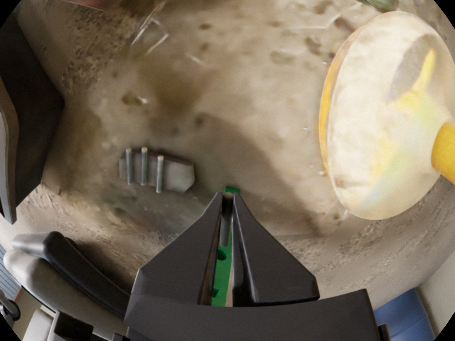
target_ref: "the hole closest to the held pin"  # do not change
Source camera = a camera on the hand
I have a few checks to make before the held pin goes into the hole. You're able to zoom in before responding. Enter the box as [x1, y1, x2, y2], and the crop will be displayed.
[150, 170, 250, 270]
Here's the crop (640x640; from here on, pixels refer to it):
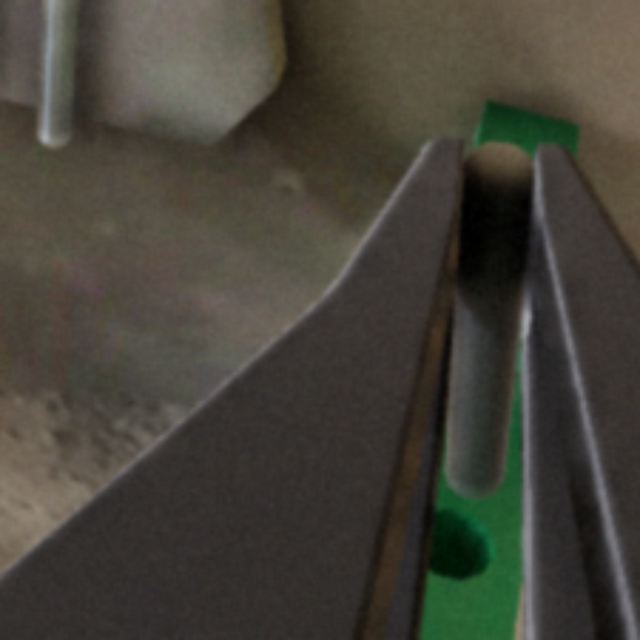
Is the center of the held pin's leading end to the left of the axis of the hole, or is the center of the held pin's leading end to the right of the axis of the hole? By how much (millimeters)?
Left, 1 mm
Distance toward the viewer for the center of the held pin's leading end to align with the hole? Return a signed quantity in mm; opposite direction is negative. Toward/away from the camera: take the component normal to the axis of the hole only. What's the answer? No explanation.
0
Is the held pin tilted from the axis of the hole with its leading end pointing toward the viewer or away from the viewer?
Away
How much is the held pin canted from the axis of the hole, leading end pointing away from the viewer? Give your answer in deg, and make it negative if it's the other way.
+6
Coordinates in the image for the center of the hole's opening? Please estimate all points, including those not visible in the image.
[453, 543]
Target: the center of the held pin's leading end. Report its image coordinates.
[474, 480]
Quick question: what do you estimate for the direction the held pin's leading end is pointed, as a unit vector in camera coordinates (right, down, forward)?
[-0.06, 0.84, 0.55]
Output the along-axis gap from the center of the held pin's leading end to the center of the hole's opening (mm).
15 mm
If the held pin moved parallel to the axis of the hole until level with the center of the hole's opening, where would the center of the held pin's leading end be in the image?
[448, 544]
